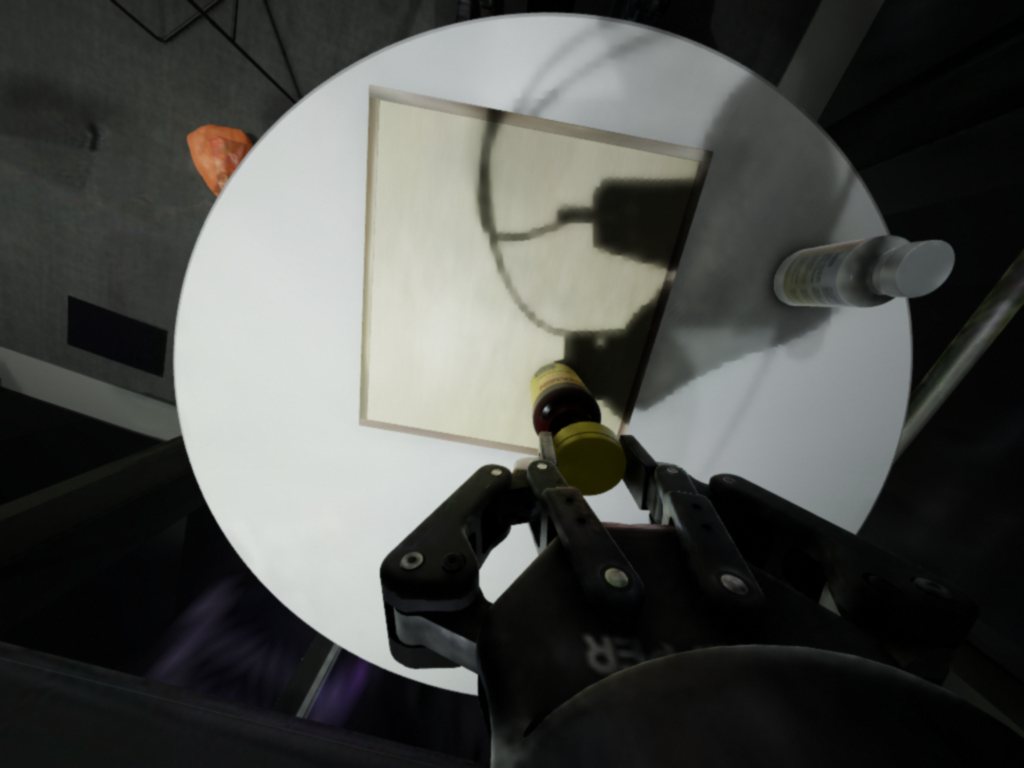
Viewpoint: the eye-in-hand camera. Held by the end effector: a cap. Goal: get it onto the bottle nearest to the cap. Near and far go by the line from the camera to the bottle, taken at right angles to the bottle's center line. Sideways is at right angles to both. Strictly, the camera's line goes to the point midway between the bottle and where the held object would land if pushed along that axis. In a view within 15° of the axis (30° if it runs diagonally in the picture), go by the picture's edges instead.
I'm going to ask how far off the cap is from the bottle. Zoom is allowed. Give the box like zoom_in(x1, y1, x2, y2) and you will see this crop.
zoom_in(510, 370, 660, 520)
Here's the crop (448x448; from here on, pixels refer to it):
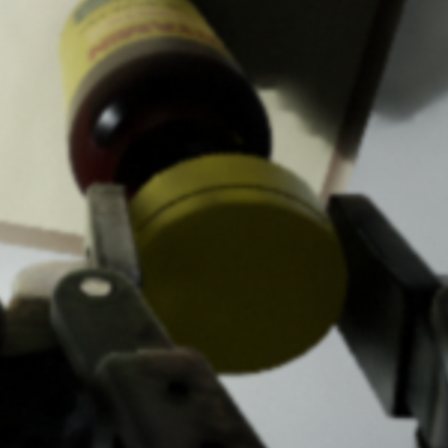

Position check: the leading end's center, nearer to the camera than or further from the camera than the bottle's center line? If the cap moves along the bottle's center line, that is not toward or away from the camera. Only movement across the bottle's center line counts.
Nearer

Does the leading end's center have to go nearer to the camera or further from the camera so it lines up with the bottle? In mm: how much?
Further, 3 mm

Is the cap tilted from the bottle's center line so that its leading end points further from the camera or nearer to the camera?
Nearer

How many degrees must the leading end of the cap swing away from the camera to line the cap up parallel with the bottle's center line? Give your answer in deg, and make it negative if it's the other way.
+6.9

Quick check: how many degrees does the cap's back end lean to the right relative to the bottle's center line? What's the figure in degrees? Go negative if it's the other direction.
-4.6

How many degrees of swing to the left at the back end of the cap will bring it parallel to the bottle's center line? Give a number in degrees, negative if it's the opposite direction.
-4.6

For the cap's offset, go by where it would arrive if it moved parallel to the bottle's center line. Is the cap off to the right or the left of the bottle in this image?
The right

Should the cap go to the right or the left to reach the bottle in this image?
The left
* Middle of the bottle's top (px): [184, 185]
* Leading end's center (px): [221, 243]
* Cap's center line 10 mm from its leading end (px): [230, 278]
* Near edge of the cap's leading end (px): [186, 159]
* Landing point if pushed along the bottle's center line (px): [190, 170]
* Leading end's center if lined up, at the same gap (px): [212, 260]
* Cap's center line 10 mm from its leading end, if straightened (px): [232, 271]
